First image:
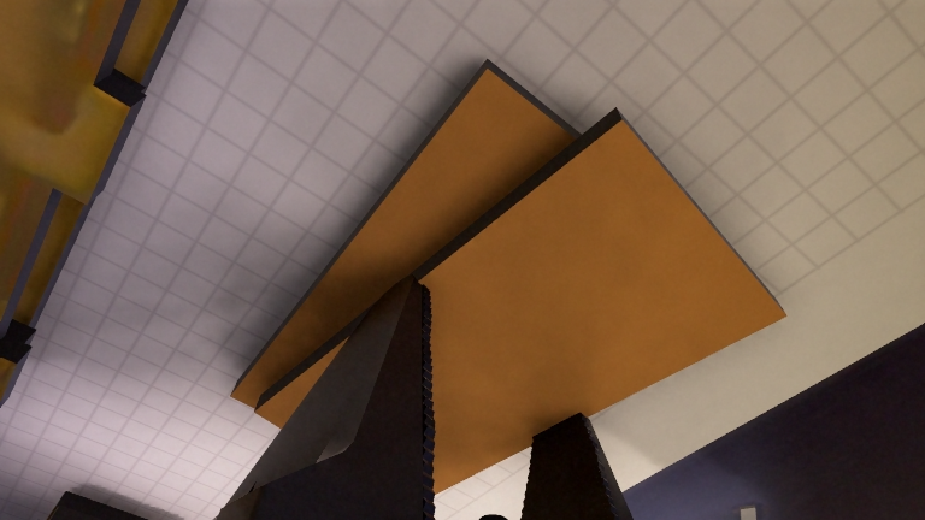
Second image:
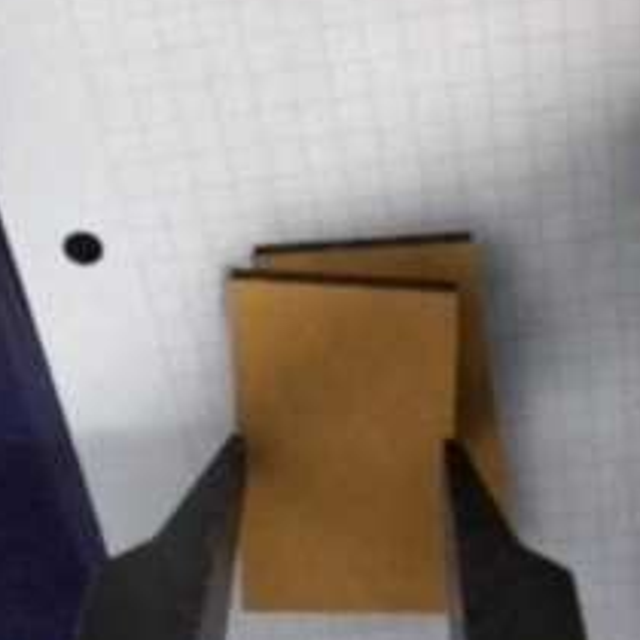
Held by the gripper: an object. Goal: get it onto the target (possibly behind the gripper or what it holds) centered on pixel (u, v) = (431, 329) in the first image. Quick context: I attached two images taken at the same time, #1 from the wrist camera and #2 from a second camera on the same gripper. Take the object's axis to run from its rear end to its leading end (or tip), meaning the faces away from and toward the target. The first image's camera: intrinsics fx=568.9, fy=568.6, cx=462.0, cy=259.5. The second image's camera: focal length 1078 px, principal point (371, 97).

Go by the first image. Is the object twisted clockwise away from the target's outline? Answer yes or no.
Yes

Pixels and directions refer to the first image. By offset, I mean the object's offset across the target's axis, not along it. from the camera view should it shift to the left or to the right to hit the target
to the left

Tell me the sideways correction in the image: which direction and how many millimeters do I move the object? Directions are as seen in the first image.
Left, 7.3 mm

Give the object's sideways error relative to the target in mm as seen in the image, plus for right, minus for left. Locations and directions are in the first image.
+7.3 mm

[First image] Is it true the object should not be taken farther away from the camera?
Yes

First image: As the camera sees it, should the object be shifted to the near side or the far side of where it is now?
the near side

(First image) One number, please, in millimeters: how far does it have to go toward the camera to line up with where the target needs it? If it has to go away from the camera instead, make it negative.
+2.0 mm
